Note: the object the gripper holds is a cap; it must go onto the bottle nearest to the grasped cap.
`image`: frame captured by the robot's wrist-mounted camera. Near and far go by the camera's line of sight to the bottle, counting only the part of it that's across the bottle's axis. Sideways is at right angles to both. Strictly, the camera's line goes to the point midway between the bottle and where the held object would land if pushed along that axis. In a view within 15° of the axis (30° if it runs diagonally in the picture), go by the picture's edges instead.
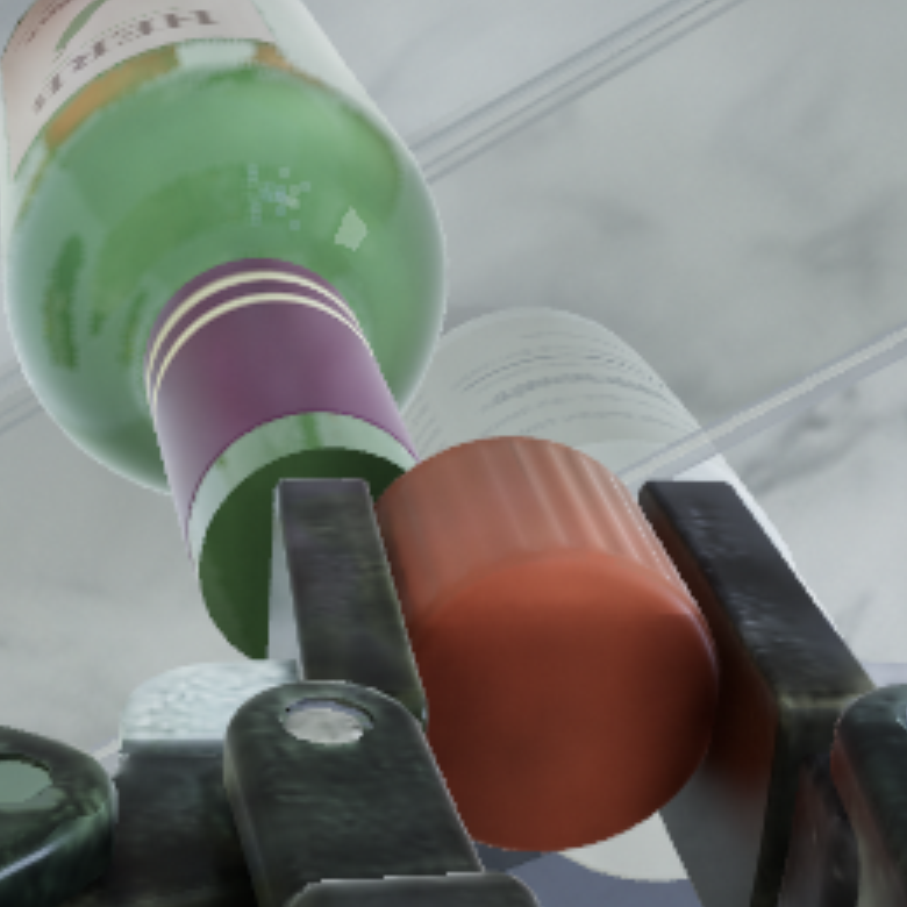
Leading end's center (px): (499, 578)
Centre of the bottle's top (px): (324, 565)
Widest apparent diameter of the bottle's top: 256 px
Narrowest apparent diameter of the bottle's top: 226 px
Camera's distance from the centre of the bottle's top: 17.6 cm
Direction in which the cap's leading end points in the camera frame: [-0.01, -0.39, 0.92]
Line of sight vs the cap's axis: 27 deg
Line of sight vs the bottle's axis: 27 deg
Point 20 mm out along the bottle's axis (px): (365, 681)
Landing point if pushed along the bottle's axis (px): (476, 534)
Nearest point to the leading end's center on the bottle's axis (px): (340, 609)
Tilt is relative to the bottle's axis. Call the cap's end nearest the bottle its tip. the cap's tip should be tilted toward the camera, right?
yes
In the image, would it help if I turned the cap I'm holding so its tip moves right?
No
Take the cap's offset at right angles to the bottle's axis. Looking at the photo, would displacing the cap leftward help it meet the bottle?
Yes
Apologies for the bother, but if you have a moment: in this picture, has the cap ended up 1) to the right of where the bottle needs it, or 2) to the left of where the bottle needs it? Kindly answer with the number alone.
1
